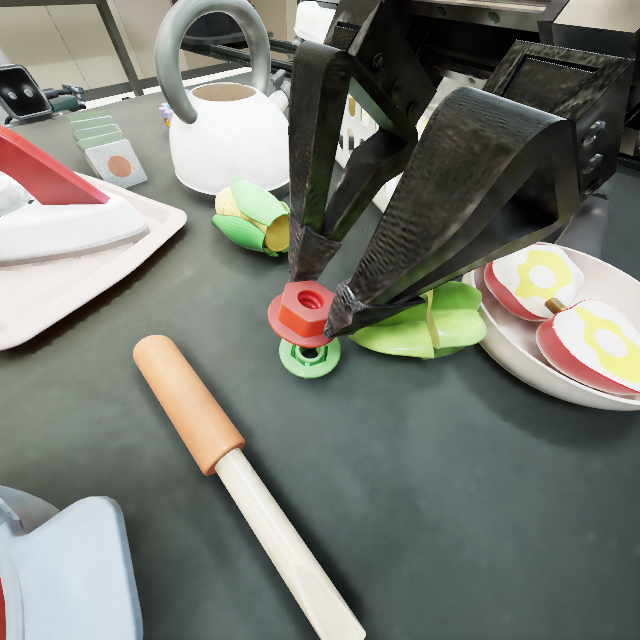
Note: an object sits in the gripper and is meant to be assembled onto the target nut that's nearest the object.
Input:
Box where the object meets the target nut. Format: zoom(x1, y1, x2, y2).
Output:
zoom(230, 290, 360, 420)
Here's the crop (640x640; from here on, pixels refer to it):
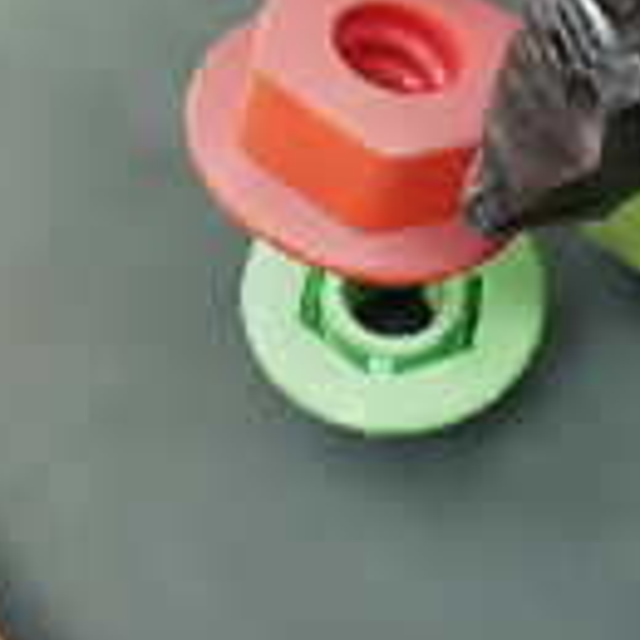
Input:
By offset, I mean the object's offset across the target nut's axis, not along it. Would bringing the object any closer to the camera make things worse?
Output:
No
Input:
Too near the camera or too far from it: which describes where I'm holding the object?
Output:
Too far from it.
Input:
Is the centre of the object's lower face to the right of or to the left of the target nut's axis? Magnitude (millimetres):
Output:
Left, 3.2 mm
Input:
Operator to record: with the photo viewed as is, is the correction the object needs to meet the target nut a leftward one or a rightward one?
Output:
Rightward
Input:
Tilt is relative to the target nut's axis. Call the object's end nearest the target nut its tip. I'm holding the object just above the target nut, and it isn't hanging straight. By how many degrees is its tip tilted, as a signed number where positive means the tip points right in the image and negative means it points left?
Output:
-14°
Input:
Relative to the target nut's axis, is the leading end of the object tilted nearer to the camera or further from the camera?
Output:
Nearer
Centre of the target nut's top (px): (395, 283)
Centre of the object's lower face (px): (365, 142)
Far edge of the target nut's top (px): (395, 157)
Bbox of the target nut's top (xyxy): [243, 159, 546, 427]
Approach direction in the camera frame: [-0.05, 0.57, 0.82]
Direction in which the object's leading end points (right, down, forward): [-0.28, 0.66, 0.70]
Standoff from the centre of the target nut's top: 26.3 mm
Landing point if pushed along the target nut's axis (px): (367, 274)
